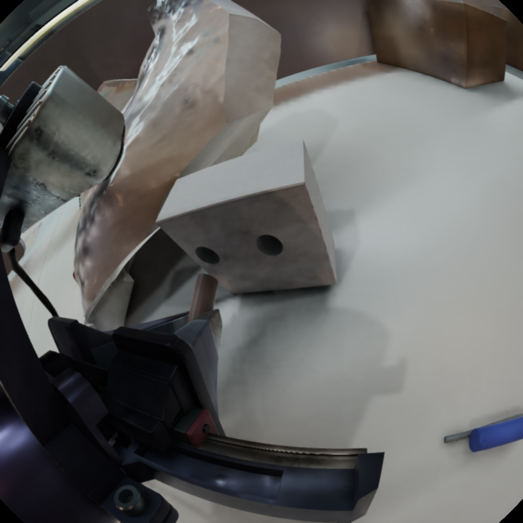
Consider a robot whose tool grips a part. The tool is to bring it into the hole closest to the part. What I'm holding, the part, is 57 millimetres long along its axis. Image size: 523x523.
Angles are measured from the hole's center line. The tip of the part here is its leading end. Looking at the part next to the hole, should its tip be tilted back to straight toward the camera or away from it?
Its tip should be tilted back away from the camera.
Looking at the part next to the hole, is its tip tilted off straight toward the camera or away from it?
Its tip is tilted off toward the camera.
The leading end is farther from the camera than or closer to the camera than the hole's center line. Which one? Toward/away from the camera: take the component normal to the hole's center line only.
farther
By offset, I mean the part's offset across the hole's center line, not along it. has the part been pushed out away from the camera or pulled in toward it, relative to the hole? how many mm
pushed out away from the camera, 10 mm
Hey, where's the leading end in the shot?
[208, 278]
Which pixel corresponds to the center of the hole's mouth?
[207, 255]
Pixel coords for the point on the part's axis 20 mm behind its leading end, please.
[202, 309]
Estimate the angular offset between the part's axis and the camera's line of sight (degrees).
68°
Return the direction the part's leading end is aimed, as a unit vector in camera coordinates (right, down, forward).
[0.09, -0.88, 0.47]
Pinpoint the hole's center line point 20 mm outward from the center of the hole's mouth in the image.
[199, 285]
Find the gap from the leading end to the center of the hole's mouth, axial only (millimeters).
10 mm
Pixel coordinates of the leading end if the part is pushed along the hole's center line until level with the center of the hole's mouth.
[211, 265]
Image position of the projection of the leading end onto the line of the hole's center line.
[203, 269]
